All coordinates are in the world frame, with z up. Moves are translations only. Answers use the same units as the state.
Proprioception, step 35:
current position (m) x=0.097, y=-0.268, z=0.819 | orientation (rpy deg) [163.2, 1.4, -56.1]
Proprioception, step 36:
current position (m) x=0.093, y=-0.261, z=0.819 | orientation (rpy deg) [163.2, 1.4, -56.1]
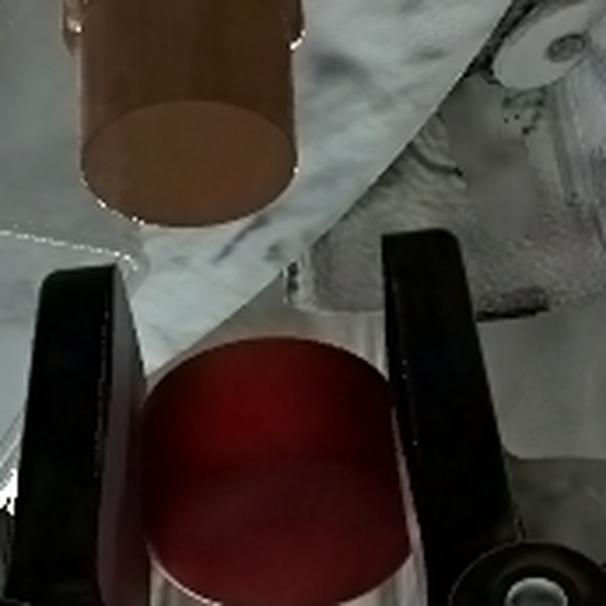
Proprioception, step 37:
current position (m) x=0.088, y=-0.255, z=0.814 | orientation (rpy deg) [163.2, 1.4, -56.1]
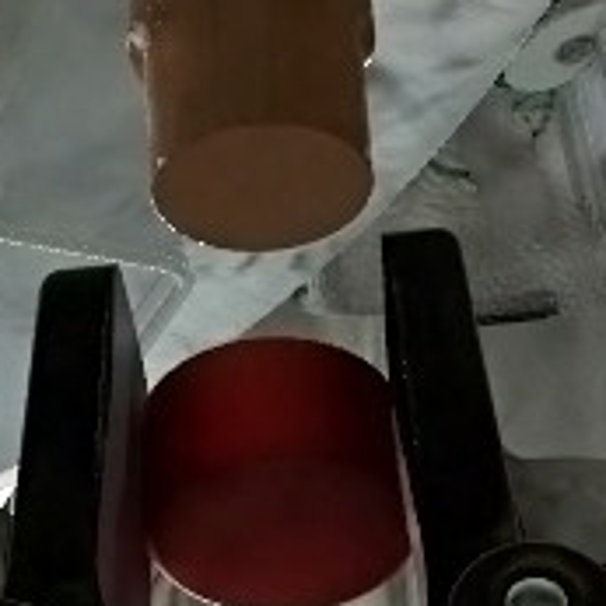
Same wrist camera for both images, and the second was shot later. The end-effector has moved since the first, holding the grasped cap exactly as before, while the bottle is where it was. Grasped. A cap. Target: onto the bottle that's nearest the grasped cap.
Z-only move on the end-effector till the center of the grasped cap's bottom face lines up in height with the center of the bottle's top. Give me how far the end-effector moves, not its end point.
x=0.000, y=0.000, z=-0.027

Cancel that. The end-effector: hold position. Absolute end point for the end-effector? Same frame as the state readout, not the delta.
x=0.088, y=-0.255, z=0.814
